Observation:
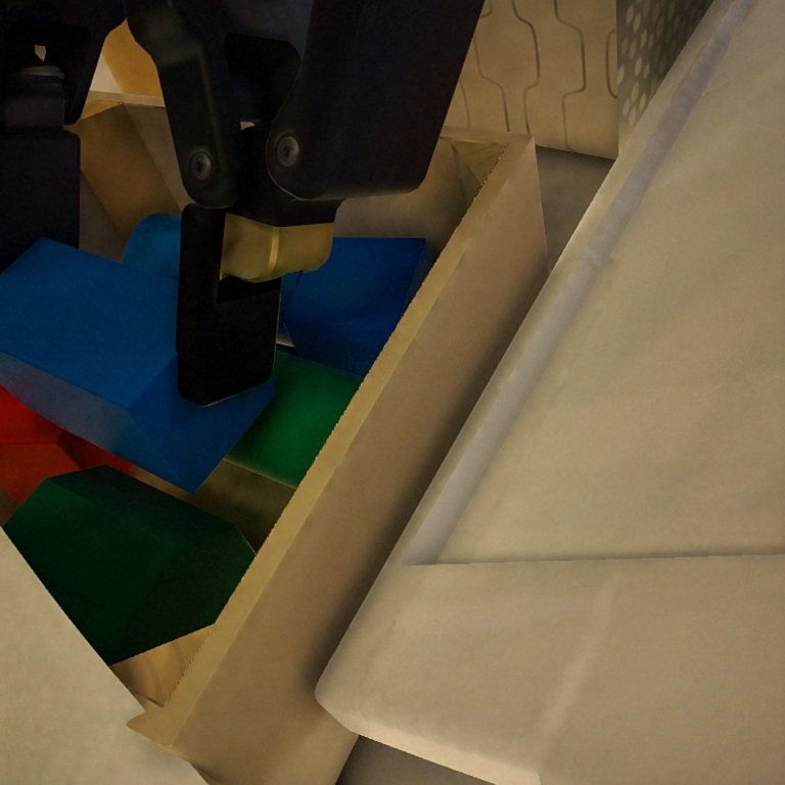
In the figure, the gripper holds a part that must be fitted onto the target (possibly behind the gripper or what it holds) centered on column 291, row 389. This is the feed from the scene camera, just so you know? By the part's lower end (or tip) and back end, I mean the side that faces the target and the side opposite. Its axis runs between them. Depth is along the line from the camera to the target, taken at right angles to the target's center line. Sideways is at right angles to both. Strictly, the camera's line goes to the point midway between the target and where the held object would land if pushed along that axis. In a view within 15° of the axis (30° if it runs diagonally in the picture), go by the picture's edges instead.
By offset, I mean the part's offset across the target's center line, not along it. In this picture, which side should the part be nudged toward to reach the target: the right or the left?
It should be nudged toward the right.

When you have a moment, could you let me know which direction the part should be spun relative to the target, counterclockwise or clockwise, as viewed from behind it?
Counterclockwise

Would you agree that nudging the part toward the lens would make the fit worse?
No
